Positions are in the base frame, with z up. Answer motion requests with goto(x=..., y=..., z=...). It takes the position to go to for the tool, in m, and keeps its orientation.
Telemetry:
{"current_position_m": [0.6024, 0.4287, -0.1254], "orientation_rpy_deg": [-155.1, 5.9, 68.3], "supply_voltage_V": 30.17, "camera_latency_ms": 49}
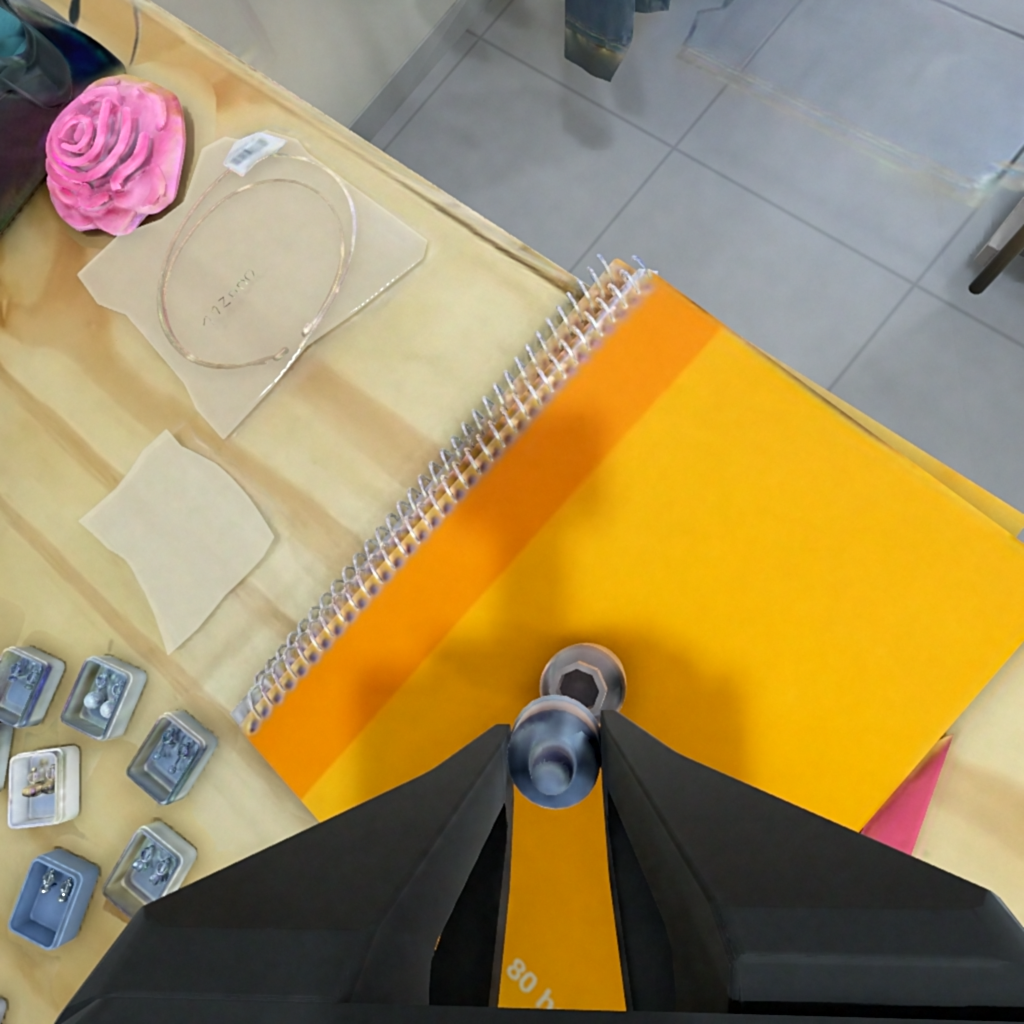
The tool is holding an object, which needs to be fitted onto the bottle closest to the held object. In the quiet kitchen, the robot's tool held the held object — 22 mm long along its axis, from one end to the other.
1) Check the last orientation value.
[-155.1, 5.9, 68.3]
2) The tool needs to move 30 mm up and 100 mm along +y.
goto(x=0.6024, y=0.5287, z=-0.0954)
